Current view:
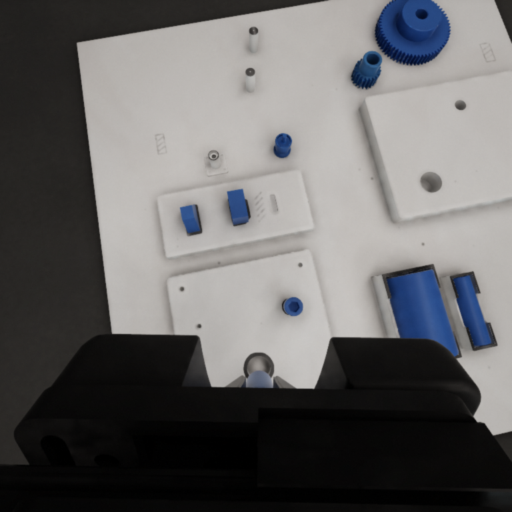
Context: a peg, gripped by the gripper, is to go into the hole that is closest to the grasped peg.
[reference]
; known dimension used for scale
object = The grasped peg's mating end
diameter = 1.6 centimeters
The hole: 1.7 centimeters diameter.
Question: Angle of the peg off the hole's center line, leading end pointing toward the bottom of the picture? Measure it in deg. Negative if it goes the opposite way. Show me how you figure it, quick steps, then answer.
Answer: Leading end at (259, 384)
10 mm back along its center line: (259, 388)
If it were straight, that would be at (259, 388)
The difference has a component of 0.4 px toward the top of the picture
At about 1.84 px/mm, that's 0.4 / 1.84 = 0.2 mm
Its back end leans asin(0.2 / 10) = 1° that way, so its leading end points toward the bottom of the picture
Answer: 1

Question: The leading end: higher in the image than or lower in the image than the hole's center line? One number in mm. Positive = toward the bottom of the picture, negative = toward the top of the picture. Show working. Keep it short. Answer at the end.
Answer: Leading end at (259, 384), hole at (259, 368)
Gap along the axis ≈ 30.5 mm
Pushed straight in, it lands at (258, 372)
Its miss has a component of 4.5 px toward the bottom of the picture
Scale that way ≈ 1.48 px/mm
Offset = 4.5 / 1.48 = 3.0 mm
Answer: 3.0
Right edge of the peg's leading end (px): (272, 384)
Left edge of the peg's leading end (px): (246, 384)
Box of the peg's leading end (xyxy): [246, 370, 272, 398]
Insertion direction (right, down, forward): [-0.01, 0.17, 0.99]
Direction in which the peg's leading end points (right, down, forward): [0.00, 0.19, 0.98]
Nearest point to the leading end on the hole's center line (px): (259, 378)
